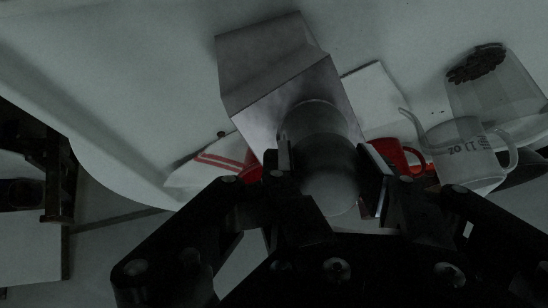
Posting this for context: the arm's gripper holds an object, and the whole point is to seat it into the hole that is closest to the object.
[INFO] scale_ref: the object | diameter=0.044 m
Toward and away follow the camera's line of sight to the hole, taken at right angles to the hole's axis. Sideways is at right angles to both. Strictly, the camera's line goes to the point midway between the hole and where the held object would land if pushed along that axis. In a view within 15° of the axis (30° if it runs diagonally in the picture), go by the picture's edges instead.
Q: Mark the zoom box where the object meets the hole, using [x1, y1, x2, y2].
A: [210, 20, 440, 250]
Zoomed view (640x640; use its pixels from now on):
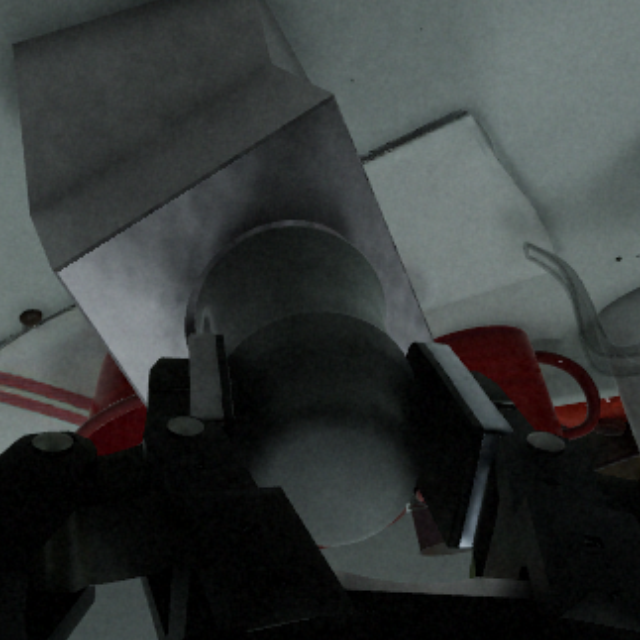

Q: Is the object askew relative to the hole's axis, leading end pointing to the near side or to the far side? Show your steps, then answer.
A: Leading end at (288, 315)
50 mm back along its center line: (318, 422)
If it were straight, that would be at (390, 427)
The difference has a component of 42.8 px to the near side
At about 4.09 px/mm, that's 42.8 / 4.09 = 10.5 mm
Its tail end leans asin(10.5 / 50) = 12° that way, so its leading end points to the far side
So: far side

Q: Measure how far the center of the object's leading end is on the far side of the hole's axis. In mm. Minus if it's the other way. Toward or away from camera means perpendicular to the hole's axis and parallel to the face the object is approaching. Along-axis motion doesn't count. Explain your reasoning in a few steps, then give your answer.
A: Leading end at (288, 315), hole at (278, 314)
Gap along the axis ≈ 9.1 mm
Pushed straight in, it lands at (274, 300)
Its miss has a component of 13.3 px to the near side
Scale that way ≈ 3.44 px/mm
Offset = 13.3 / 3.44 = 3.9 mm
So: -3.9

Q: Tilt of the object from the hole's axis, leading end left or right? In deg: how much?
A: right, 11°
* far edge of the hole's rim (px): (330, 371)
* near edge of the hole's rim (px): (220, 249)
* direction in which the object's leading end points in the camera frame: [0.01, -0.45, 0.89]
